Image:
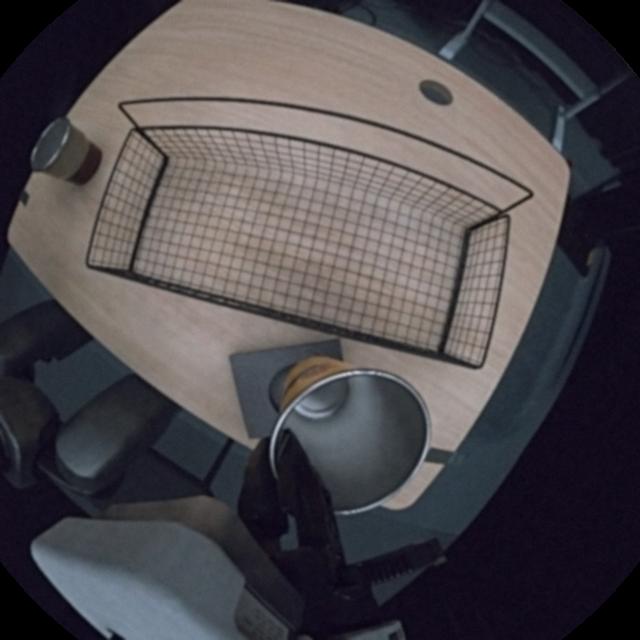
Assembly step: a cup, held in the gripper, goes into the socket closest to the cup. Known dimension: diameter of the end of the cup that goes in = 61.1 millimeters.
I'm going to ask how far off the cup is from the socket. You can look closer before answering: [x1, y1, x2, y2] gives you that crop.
[180, 280, 410, 510]
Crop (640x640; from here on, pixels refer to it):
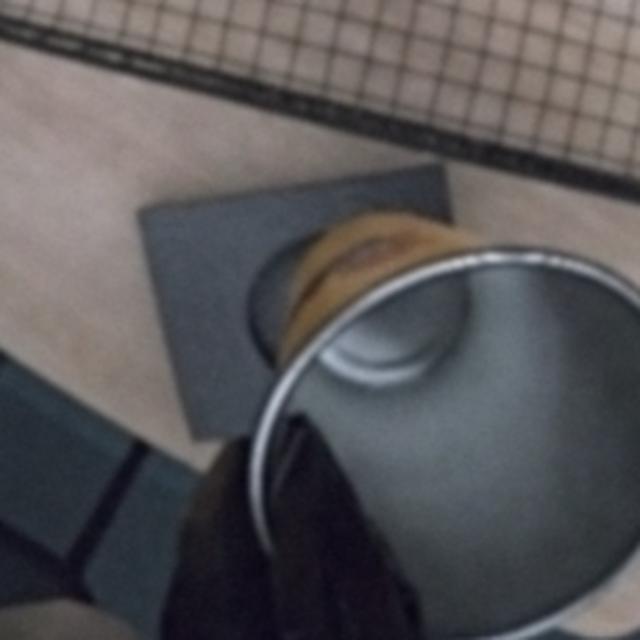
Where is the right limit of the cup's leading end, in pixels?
[474, 302]
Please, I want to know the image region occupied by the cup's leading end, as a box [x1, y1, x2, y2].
[291, 213, 474, 388]
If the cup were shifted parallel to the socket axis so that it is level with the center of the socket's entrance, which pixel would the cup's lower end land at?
[383, 282]
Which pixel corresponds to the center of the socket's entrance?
[334, 317]
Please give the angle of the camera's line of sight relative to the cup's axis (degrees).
19 deg
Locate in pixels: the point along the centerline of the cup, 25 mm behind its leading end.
[399, 329]
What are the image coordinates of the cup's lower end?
[384, 304]
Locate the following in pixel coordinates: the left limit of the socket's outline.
[246, 313]
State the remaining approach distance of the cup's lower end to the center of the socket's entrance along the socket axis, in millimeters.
Unclear at this size: roughly 13 to 41 mm. A closer look would settle it.
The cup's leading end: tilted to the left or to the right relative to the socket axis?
left
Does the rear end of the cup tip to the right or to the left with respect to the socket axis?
right
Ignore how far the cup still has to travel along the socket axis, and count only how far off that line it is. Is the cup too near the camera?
Yes
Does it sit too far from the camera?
No.
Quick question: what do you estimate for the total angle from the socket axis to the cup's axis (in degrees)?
8 deg
